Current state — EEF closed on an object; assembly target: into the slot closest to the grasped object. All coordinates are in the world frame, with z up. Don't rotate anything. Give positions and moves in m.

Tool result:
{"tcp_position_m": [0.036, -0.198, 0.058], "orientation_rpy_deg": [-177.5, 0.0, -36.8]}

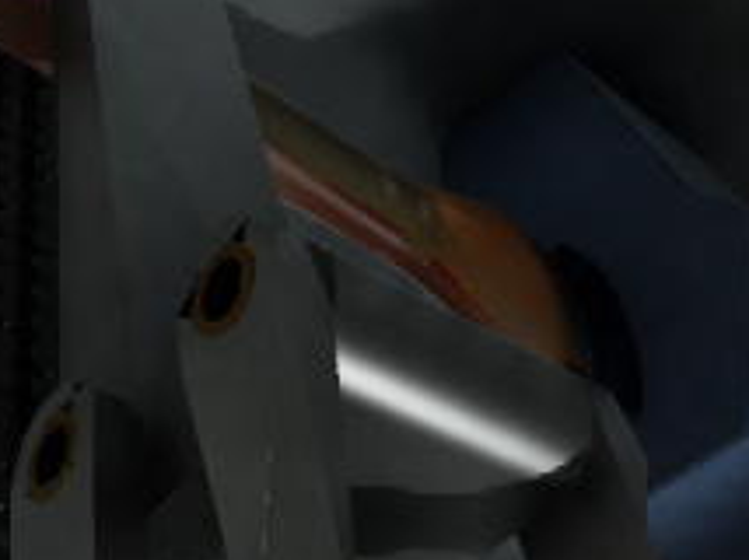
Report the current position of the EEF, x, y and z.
[0.036, -0.198, 0.058]
